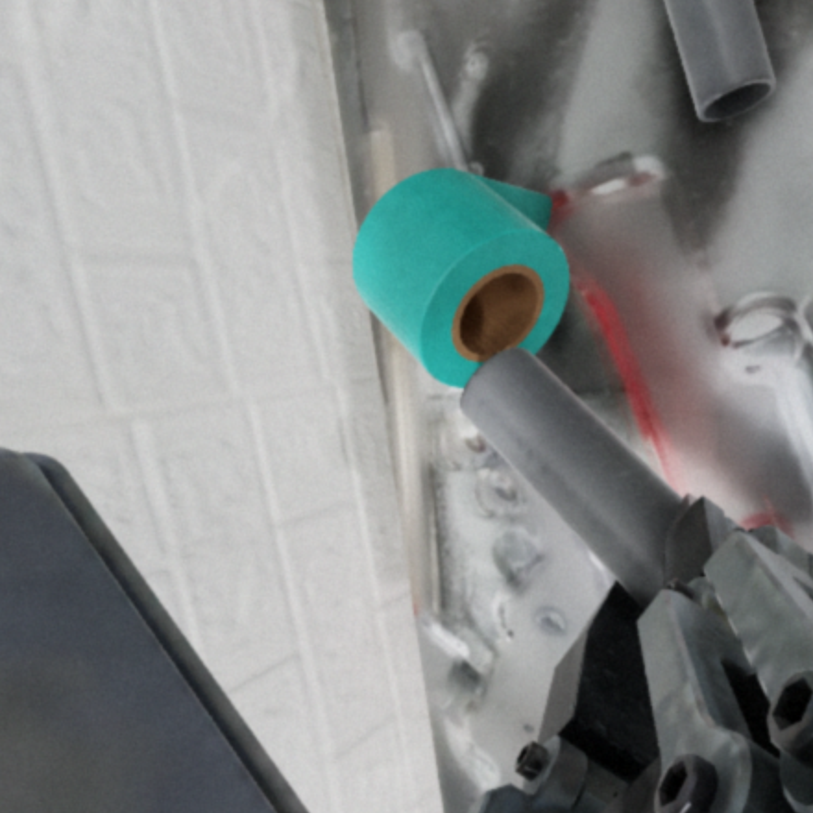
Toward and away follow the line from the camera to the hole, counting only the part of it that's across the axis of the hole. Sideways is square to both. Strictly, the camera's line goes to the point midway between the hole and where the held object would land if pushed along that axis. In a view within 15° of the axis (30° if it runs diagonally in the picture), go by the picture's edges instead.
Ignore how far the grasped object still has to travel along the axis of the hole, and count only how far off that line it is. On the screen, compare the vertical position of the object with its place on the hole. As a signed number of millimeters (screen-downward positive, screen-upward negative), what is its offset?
+14 mm
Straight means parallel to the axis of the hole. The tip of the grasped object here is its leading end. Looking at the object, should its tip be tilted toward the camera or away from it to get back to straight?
away
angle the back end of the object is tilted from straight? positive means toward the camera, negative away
-4.0°
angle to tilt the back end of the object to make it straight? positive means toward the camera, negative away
+4.0°
